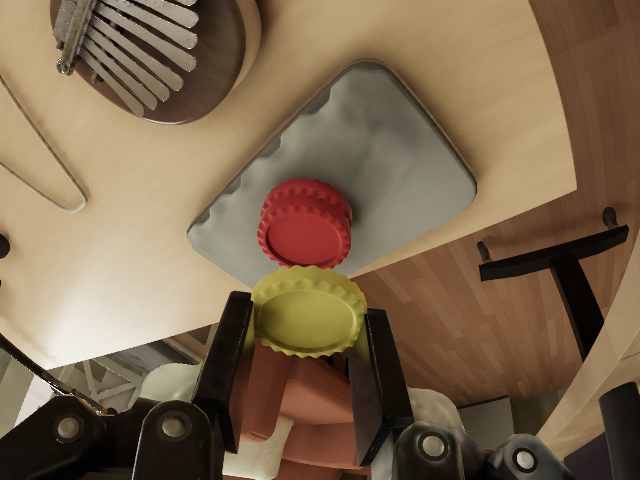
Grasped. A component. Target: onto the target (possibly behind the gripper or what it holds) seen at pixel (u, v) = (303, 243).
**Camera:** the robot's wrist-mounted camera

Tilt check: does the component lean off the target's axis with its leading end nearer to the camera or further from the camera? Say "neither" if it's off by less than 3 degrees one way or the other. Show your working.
If it were straight, the component would be seen about 58° from end-on
It's seen about 49° from end-on
Its back end leans 58 - 49 = 9° nearer to the camera, so its leading end points further from the camera
So: Further
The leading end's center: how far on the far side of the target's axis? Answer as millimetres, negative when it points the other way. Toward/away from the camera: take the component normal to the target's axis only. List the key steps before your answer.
Leading end at (307, 308), target at (303, 243)
Gap along the axis ≈ 27.5 mm
Pushed straight on, it lands at (318, 237)
Its miss has a component of 8.8 px nearer to the camera
Scale that way ≈ 2.1 px/mm
Offset = 8.8 / 2.1 = 4.2 mm
So: -4.2
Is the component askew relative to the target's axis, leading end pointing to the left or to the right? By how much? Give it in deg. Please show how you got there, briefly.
Leading end at (307, 308)
10 mm back along its center line: (305, 337)
If it were straight, that would be at (302, 340)
The difference has a component of 2.4 px to the right
At about 3.95 px/mm, that's 2.4 / 3.95 = 0.6 mm
Its back end leans asin(0.6 / 10) = 3° that way, so its leading end points to the left
So: 3 degrees left
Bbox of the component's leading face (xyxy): [249, 263, 366, 342]
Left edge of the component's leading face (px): (249, 300)
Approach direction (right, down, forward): [0.10, -0.71, 0.70]
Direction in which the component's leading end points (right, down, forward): [0.02, -0.60, 0.80]
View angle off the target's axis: 47 degrees
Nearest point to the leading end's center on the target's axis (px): (289, 313)
